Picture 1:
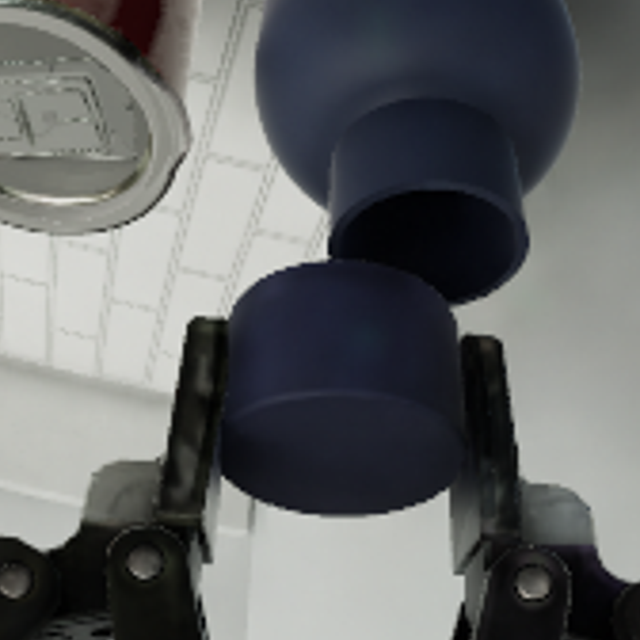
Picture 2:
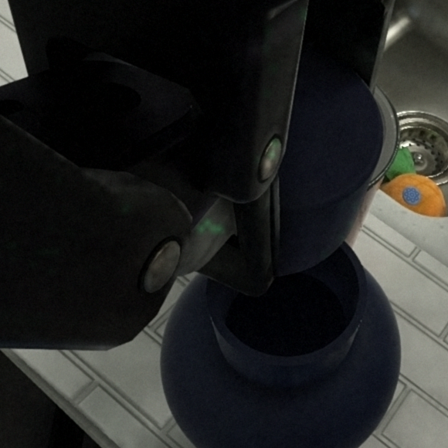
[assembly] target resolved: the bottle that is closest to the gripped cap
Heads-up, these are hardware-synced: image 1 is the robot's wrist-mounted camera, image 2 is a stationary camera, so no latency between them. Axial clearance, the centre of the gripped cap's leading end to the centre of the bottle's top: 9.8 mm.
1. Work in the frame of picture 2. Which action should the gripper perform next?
Swing the gripped cap's tail end 4° left, pivoting on its leading end. Move the gripped cap 5.4 mm right and 19.1 mm towards the camera. Then slide it straight on.
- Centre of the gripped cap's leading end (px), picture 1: [342, 334]
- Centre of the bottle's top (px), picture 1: [428, 251]
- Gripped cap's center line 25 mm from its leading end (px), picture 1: [339, 452]
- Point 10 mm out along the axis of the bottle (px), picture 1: [431, 296]
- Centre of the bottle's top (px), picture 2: [289, 287]
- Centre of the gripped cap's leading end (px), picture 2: [265, 193]
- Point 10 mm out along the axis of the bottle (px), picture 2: [290, 268]
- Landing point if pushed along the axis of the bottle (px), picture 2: [266, 215]
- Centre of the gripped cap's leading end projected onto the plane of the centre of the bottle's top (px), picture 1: [343, 292]
